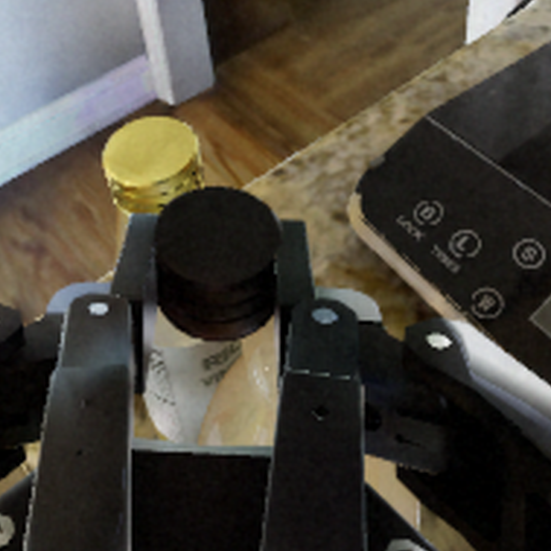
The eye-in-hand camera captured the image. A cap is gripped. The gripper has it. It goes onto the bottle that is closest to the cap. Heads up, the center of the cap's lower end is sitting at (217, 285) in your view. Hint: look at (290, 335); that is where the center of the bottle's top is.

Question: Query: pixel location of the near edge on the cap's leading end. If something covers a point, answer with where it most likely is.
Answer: (223, 342)
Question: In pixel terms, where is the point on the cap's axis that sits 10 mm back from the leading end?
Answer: (217, 256)
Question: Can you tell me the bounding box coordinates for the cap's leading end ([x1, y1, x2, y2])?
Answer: [154, 235, 281, 342]
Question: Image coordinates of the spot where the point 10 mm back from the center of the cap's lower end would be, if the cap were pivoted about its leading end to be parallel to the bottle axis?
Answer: (212, 257)
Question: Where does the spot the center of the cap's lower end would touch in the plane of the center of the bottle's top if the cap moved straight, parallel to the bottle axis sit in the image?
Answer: (228, 345)
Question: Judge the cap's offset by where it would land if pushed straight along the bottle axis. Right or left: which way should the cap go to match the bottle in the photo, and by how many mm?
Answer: Right, 15.7 mm
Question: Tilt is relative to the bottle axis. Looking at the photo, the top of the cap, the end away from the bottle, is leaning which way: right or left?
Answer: right
